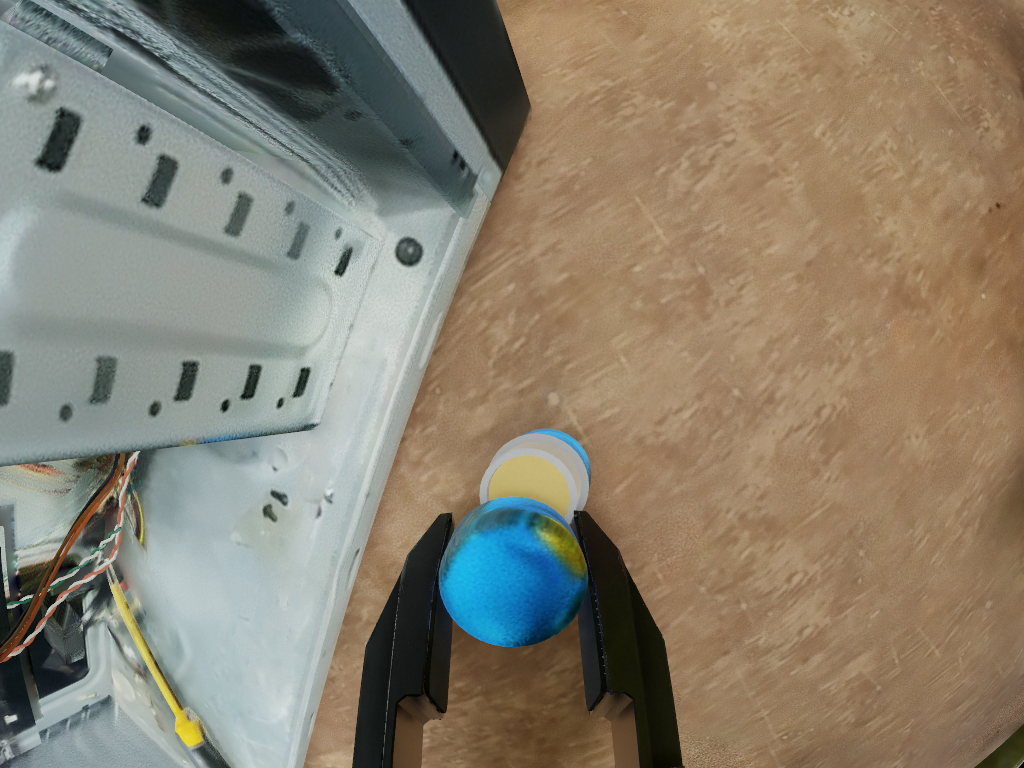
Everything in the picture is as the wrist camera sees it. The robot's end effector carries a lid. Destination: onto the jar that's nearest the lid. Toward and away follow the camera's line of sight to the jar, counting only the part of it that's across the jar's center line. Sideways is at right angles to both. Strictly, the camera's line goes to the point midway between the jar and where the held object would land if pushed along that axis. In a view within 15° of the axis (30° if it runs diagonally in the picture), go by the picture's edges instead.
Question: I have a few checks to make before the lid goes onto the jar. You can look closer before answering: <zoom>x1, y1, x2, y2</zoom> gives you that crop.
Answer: <zoom>380, 440, 660, 720</zoom>
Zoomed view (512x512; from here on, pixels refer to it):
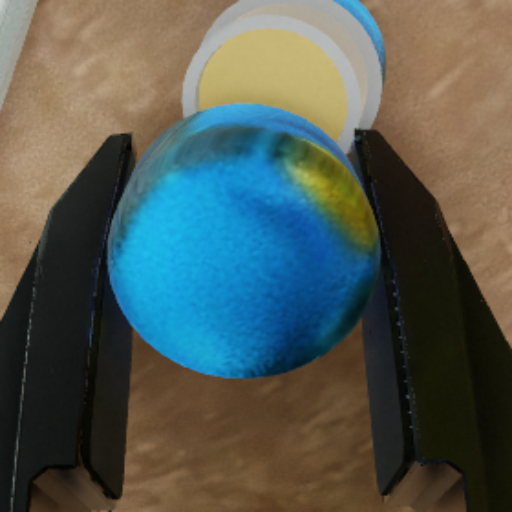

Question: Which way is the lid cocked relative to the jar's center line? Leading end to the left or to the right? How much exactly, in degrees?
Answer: 8.7° left

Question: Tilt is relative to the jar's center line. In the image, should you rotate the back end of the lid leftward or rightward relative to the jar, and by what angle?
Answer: Leftward, 8.7°

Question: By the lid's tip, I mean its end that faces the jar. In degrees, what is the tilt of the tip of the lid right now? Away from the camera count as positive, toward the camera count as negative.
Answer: +6.8°

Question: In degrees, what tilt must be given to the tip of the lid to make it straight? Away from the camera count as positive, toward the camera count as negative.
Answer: -6.8°

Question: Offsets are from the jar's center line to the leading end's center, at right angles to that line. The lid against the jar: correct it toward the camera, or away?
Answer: toward the camera

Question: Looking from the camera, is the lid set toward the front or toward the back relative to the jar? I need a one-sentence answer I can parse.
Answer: It is set toward the back.

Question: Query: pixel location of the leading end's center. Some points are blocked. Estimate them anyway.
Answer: (244, 218)

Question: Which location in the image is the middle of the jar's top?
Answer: (270, 104)

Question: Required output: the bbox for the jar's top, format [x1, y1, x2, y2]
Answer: [182, 15, 359, 189]

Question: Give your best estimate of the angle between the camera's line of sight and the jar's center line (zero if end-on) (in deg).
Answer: 15.6

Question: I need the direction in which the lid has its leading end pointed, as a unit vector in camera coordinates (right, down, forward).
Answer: [0.00, 0.03, 1.00]

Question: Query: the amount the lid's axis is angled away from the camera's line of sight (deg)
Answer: 18.6

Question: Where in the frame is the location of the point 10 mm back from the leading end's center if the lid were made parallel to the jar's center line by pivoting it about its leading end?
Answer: (229, 243)

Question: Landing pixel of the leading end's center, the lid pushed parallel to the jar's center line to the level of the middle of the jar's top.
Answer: (259, 191)

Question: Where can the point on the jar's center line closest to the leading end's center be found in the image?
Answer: (255, 123)
